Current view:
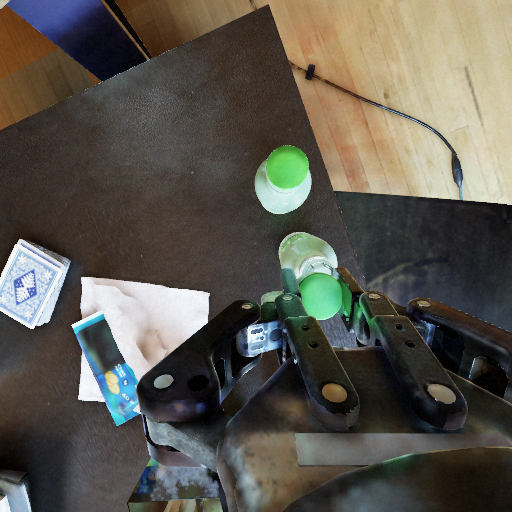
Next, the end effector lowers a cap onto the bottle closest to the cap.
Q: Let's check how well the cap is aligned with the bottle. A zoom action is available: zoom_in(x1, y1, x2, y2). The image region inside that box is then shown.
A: zoom_in(270, 240, 380, 350)
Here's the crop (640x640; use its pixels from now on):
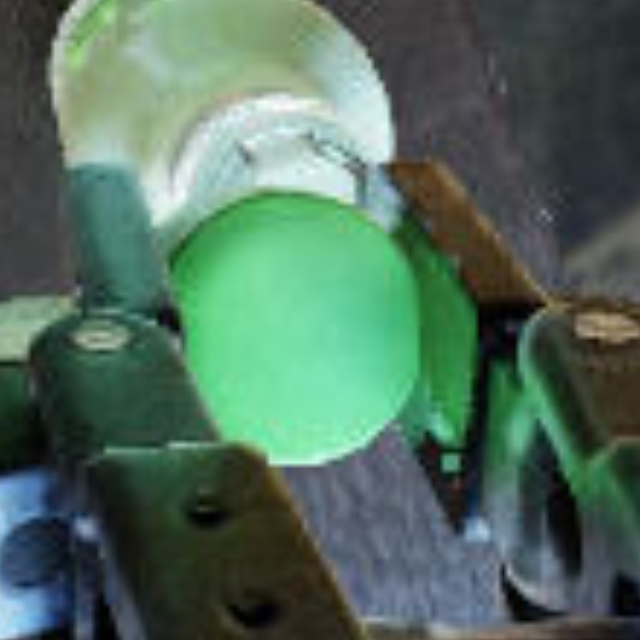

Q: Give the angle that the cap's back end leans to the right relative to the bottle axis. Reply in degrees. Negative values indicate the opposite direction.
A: 2.6

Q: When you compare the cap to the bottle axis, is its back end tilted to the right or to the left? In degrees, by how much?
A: 2.6 deg right

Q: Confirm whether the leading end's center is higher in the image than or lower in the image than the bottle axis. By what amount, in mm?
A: 5 mm lower

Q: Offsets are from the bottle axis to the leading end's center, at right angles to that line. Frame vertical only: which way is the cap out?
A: Toward the bottom

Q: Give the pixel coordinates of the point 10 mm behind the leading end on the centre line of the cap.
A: [272, 319]

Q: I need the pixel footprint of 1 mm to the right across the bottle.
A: 9.4

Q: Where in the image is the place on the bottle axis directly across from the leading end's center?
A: [326, 258]

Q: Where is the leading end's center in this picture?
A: [251, 309]

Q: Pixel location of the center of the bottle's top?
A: [308, 237]

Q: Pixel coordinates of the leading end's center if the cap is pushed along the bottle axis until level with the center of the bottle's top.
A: [238, 285]

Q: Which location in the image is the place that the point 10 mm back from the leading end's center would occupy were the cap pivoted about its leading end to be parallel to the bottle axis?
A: [266, 336]

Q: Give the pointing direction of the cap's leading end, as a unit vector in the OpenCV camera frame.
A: [0.01, 0.04, 1.00]

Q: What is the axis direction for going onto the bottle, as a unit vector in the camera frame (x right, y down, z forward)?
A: [0.06, -0.13, 0.99]

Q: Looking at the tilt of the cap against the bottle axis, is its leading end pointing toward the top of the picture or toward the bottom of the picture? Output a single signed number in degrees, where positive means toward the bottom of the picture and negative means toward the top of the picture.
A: 9.4

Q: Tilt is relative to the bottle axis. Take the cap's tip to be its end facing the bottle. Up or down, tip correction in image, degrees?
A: Up 9.4°

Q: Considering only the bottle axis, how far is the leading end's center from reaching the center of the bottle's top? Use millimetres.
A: 10 mm

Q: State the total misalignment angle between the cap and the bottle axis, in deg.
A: 9.8
